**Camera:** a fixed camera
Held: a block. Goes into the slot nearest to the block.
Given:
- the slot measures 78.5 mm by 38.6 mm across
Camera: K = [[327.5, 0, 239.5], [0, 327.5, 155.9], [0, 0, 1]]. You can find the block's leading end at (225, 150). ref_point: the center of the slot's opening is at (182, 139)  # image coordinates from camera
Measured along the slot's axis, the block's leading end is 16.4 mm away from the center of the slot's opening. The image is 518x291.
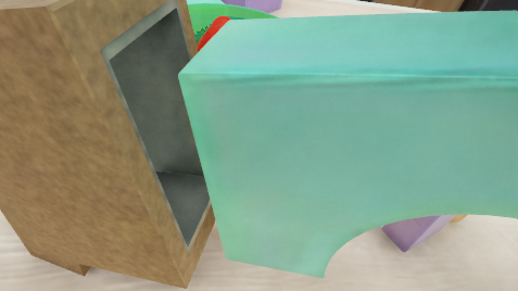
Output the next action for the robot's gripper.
Shift the block 2.9 mm toward the top of the picture. Then guide it straight in.
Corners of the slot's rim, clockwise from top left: (108, 60), (176, 6), (219, 178), (187, 247)
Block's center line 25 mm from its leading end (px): (298, 158)
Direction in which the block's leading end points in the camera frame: [-0.95, -0.10, 0.29]
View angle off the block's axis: 70°
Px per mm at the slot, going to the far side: 1.3
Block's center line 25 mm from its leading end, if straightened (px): (298, 157)
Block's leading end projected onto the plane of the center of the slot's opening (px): (182, 147)
